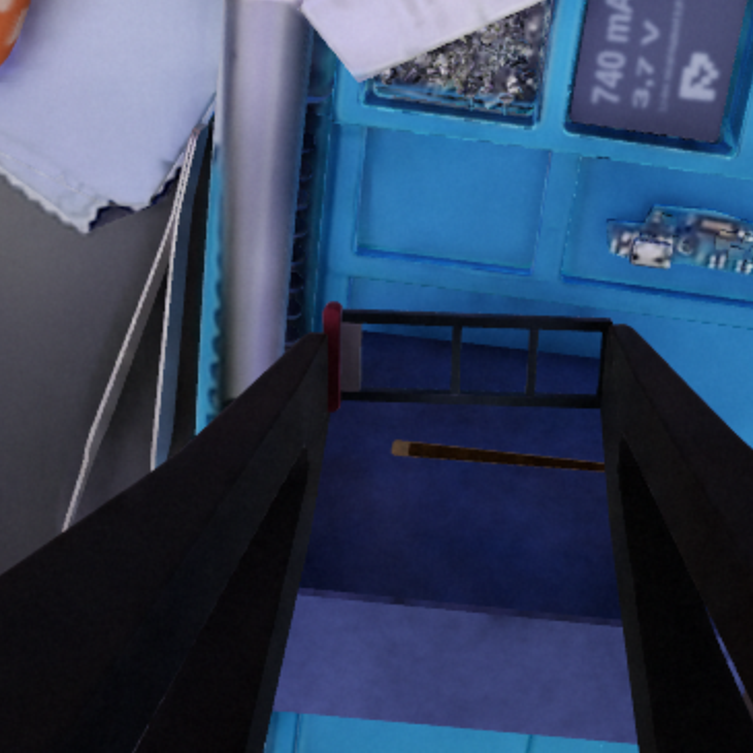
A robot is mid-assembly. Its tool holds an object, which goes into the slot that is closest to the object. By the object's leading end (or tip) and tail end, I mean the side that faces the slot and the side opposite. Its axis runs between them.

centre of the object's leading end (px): (465, 412)
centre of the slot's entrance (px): (523, 461)
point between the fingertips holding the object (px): (467, 360)
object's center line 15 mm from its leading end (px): (469, 318)
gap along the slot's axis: 24.7 mm
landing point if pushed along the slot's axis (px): (444, 553)
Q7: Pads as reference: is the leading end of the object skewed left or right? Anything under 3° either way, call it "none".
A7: none
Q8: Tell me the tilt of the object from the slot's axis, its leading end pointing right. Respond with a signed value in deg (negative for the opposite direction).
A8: 5
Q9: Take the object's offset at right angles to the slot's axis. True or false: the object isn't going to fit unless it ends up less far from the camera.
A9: False
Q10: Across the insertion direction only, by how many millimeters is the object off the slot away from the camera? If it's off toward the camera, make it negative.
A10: -23.3 mm
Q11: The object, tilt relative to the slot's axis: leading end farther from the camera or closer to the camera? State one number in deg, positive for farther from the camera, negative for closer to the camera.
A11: -1
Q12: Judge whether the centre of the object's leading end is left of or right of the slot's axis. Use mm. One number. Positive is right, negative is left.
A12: -10.5
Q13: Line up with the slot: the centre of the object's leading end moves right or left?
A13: right
